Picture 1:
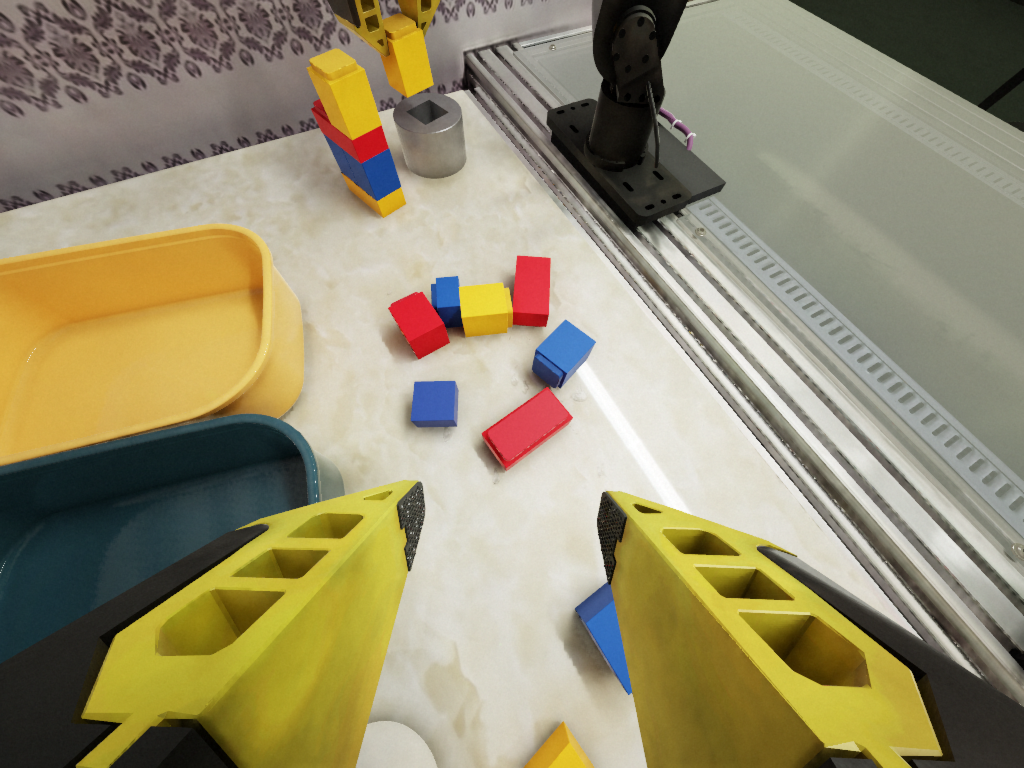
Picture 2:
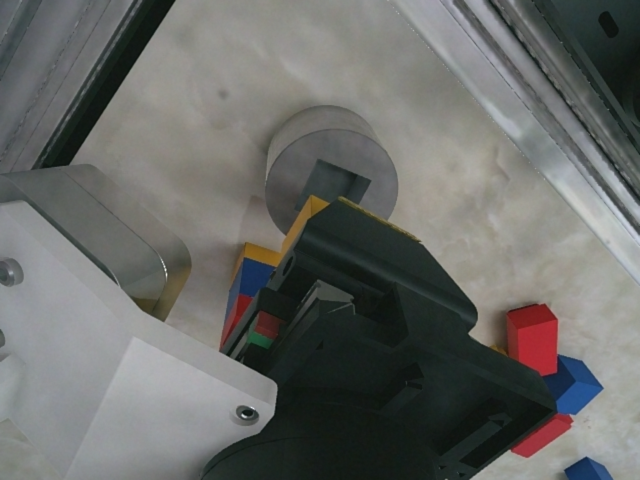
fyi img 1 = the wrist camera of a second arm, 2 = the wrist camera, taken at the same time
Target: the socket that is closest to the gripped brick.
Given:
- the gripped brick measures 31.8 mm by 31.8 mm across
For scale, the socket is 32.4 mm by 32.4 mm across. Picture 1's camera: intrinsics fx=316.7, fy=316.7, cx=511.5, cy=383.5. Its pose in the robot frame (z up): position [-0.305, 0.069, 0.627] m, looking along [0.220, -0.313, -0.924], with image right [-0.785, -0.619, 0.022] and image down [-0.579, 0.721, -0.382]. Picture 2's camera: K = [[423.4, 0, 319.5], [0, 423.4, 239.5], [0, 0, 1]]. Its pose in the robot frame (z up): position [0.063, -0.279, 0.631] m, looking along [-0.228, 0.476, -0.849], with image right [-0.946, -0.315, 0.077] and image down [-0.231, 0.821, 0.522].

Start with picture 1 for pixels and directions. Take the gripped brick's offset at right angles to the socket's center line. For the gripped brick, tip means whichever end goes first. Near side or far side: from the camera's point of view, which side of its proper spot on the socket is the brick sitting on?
Near side
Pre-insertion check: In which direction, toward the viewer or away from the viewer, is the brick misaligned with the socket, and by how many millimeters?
Toward the viewer, 3.6 mm
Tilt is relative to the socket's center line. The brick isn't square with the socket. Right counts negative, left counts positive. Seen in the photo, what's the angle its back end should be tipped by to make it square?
-3°
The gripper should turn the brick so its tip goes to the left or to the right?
So the tip goes to the left.
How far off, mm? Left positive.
10.4 mm
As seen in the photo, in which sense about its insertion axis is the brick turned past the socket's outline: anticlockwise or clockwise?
clockwise
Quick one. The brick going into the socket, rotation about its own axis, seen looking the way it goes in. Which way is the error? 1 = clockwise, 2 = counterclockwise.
1
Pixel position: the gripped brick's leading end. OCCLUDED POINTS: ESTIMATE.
(411, 85)
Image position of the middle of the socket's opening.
(427, 112)
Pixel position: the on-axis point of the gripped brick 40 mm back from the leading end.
(396, 27)
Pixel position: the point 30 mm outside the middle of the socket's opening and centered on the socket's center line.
(420, 76)
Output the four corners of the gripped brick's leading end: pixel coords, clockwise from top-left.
(389, 85), (415, 72), (433, 84), (407, 98)
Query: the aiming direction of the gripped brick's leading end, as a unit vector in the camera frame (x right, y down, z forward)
[0.04, 0.39, 0.92]
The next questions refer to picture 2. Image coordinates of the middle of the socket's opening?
(332, 195)
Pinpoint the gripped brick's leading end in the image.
(323, 232)
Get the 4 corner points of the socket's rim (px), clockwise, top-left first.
(317, 158), (372, 180), (345, 228), (293, 209)
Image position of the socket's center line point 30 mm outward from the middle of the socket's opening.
(338, 221)
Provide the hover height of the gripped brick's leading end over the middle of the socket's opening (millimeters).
25.4 mm
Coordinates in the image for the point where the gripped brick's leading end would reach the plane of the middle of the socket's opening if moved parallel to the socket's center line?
(320, 209)
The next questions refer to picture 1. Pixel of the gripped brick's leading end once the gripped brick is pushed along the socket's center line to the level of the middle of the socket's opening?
(418, 115)
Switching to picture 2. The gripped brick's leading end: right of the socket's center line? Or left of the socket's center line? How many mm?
left, 8.3 mm
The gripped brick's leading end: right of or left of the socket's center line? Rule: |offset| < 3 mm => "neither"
left
